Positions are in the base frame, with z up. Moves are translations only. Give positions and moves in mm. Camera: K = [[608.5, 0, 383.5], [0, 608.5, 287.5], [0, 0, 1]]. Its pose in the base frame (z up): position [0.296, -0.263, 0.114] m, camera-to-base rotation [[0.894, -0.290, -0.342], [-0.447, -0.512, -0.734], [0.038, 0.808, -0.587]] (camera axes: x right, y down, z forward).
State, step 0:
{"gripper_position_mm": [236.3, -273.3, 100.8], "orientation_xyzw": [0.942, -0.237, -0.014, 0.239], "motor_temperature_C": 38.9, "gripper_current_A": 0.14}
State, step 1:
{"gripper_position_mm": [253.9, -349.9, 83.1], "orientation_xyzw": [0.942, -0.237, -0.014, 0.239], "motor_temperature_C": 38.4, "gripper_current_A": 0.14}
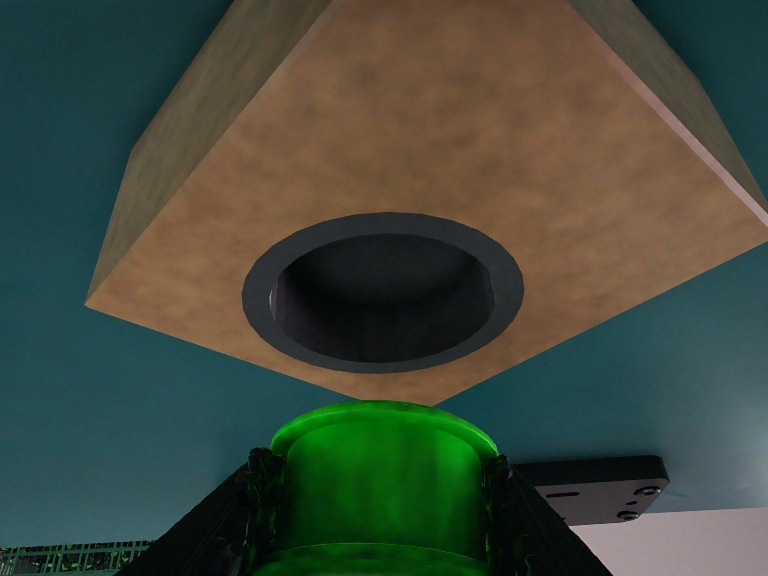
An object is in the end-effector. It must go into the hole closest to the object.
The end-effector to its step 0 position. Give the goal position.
[236.3, -273.3, 100.8]
